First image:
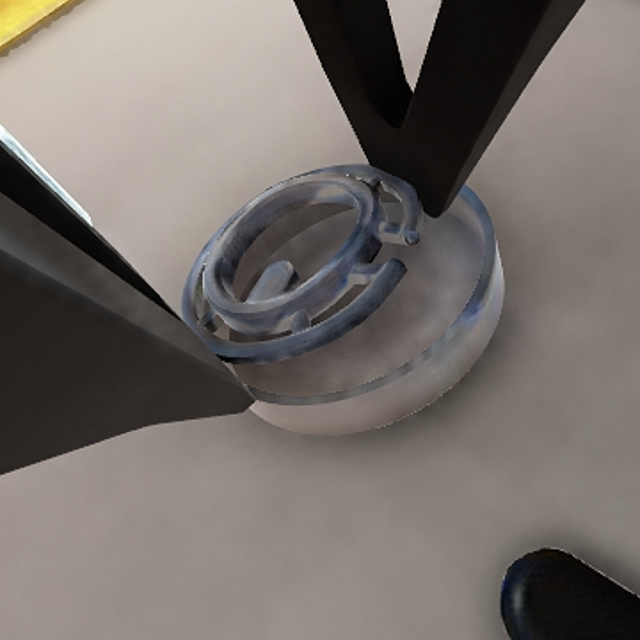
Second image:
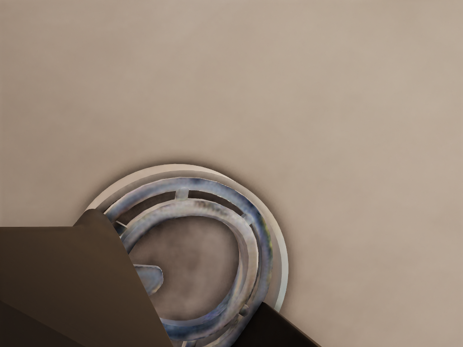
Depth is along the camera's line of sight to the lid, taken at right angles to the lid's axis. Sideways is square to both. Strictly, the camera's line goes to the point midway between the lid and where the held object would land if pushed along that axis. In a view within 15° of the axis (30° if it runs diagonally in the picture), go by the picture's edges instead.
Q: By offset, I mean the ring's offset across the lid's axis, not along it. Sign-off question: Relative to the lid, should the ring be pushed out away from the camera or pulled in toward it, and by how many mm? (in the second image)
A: Out away from the camera, 3.6 mm
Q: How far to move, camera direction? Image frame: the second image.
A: 3.6 mm away from the camera.
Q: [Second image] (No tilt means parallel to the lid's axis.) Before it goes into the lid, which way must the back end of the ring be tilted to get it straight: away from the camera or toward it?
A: The back end must be tilted 4° away from the camera.
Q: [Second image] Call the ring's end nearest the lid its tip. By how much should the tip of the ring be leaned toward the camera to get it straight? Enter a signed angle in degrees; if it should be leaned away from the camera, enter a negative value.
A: 4°
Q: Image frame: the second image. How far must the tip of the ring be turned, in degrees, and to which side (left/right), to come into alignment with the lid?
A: 5 degrees, right
